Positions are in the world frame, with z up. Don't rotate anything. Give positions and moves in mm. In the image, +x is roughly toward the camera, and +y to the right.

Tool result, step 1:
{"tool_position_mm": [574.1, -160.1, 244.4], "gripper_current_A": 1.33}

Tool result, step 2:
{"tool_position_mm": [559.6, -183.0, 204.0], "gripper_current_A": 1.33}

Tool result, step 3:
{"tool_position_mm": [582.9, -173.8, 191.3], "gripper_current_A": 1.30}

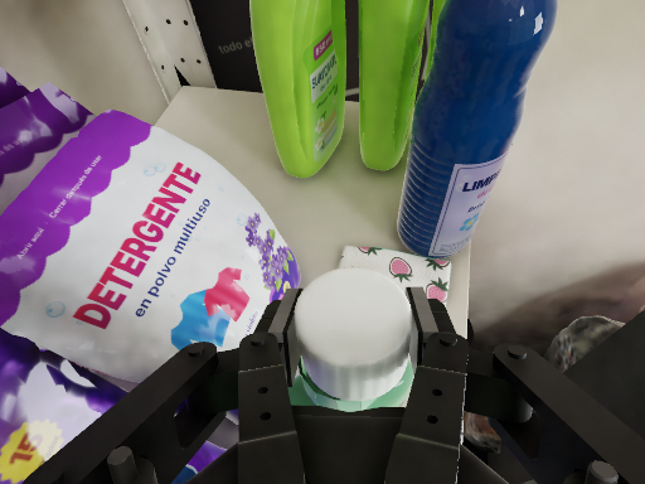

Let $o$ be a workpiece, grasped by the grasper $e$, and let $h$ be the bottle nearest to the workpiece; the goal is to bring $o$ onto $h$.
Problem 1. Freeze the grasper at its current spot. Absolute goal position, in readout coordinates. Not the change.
[582.9, -173.8, 191.3]
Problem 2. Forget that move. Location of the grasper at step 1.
[574.1, -160.1, 244.4]
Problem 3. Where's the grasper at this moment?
[582.9, -173.8, 191.3]
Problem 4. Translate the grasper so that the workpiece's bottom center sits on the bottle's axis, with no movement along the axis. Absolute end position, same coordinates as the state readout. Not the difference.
[582.1, -179.8, 191.3]
